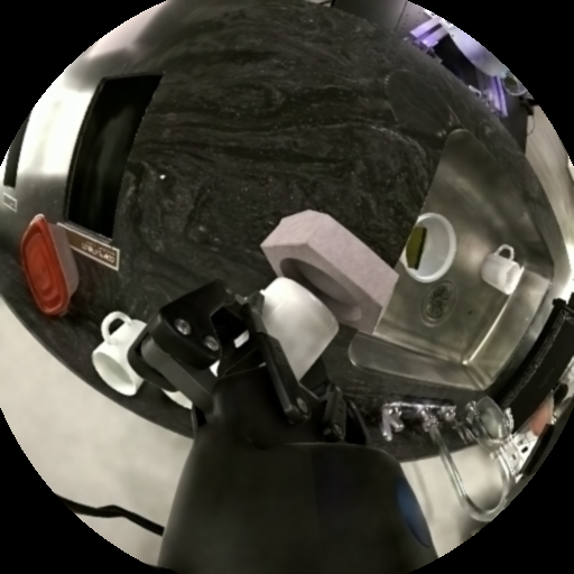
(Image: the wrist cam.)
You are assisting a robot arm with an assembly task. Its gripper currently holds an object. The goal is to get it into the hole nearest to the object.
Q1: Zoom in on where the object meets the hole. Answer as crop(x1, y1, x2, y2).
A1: crop(230, 210, 390, 370)
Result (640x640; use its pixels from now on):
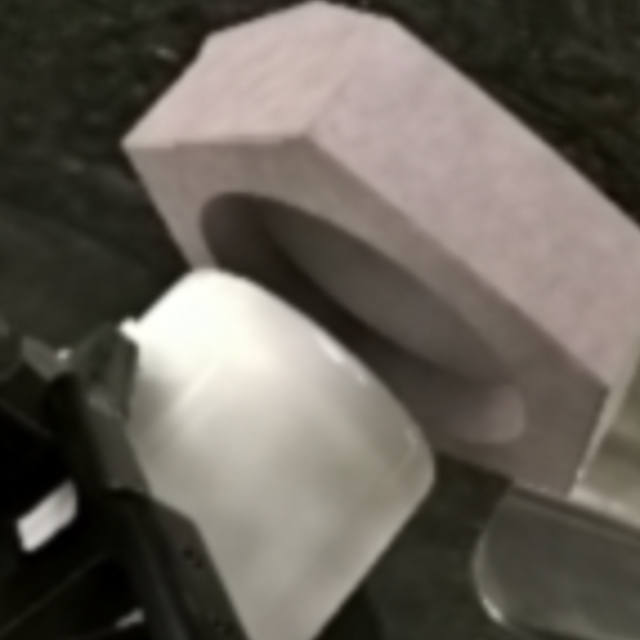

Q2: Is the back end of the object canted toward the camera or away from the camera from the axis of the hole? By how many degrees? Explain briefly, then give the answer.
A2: If it were straight, the object would be seen about 76° from end-on
It's seen about 75° from end-on
Its back end leans 76 - 75 = 1° toward the camera, so its leading end points away from the camera
So: 1° toward

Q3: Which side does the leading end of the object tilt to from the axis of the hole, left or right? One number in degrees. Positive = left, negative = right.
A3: -5

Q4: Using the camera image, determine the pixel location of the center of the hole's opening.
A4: (354, 328)

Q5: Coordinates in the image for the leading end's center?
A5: (310, 379)

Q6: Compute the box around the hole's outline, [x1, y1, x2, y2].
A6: [199, 193, 524, 443]

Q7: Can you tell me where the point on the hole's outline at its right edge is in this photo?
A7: (508, 440)

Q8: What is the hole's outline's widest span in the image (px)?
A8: 389

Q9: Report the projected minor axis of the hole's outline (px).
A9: 129

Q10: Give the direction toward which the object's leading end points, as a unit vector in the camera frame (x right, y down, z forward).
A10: [0.66, -0.71, 0.26]

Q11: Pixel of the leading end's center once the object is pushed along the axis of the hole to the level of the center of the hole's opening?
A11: (325, 357)

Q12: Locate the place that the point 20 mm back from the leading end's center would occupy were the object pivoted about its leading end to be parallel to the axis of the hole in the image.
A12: (253, 456)
